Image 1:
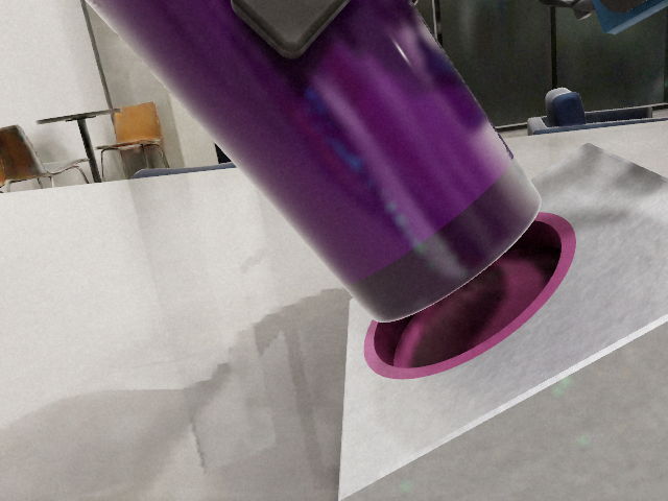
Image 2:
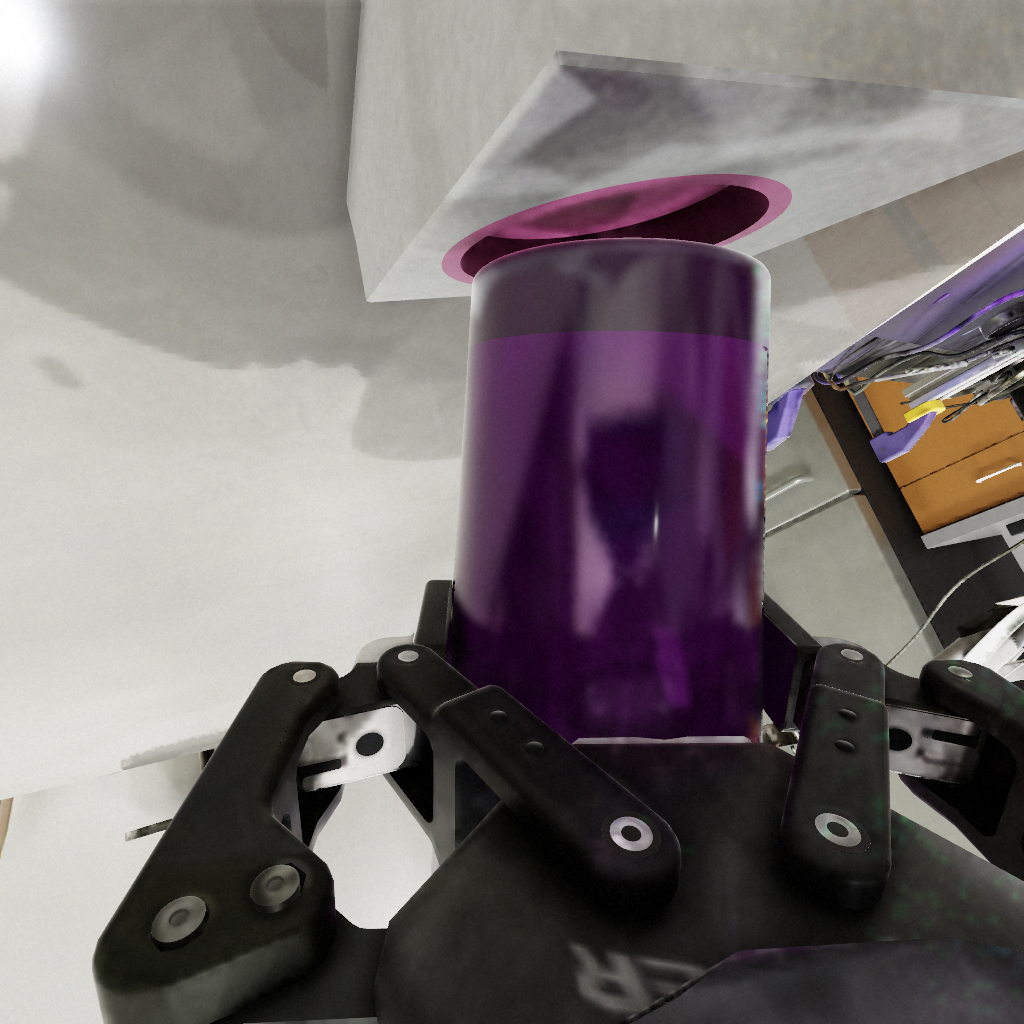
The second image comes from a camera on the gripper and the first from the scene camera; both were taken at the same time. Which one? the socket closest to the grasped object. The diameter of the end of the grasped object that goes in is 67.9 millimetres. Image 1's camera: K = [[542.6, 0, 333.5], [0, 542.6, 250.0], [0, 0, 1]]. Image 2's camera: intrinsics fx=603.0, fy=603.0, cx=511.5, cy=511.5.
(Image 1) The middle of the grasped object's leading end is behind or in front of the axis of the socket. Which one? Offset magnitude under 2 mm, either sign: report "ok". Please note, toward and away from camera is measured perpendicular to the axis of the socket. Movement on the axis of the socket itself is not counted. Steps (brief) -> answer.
Image 1: leading end at [453, 259], socket at [459, 288]
Image 2: leading end at [616, 280], socket at [607, 244]
Let g be the gap along the axis, d the offset away from image 1's camera, and s the offset to the right in image 1
s ≈ 4.2 mm
In image 1 it looks 8.8 mm out along the axis: 0.9 g + 0.44 d - 0.01 s = 8.8
In image 2 it looks 1.0 mm across the axis (right is positive): -0.89 d + 0.47 s = 1.0
Solving: g = 9.3 mm, d = 1.1 mm
Answer: ok

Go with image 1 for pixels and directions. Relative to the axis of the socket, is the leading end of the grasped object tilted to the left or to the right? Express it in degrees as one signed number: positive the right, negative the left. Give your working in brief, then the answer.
Leading end at [453, 259]
50 mm back along its center line: [361, 139]
If it were straight, that would be at [364, 138]
The difference has a component of 2.7 px to the left
At about 3.21 px/mm, that's 2.7 / 3.21 = 0.8 mm
Its tail end leans asin(0.8 / 50) = 1° that way, so its leading end points to the right
Answer: 1

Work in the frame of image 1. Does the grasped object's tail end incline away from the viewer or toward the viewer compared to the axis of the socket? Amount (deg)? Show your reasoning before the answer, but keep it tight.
If it were straight, the grasped object would be seen about 67° from end-on
It's seen about 77° from end-on
Its tail end leans 77 - 67 = 10° away from the viewer, so its leading end points toward the viewer
Answer: 10° away

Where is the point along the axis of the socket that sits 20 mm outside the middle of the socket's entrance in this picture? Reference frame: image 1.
[425, 243]

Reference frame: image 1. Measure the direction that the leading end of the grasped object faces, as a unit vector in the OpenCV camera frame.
[0.62, 0.78, 0.08]

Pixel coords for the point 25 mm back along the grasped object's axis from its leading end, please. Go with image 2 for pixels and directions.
[611, 389]

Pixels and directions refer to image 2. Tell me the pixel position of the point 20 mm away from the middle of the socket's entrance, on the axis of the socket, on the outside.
[617, 330]

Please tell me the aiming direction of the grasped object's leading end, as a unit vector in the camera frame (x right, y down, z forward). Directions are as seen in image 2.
[0.03, -0.99, -0.13]

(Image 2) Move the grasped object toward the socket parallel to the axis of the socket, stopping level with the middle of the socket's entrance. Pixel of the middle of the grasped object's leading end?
[611, 239]

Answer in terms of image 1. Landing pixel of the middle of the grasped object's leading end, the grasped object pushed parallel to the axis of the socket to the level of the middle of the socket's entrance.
[469, 280]

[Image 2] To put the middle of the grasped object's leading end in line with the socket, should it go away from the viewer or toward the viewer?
away

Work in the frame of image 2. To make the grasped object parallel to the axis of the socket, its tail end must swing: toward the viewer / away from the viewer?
away
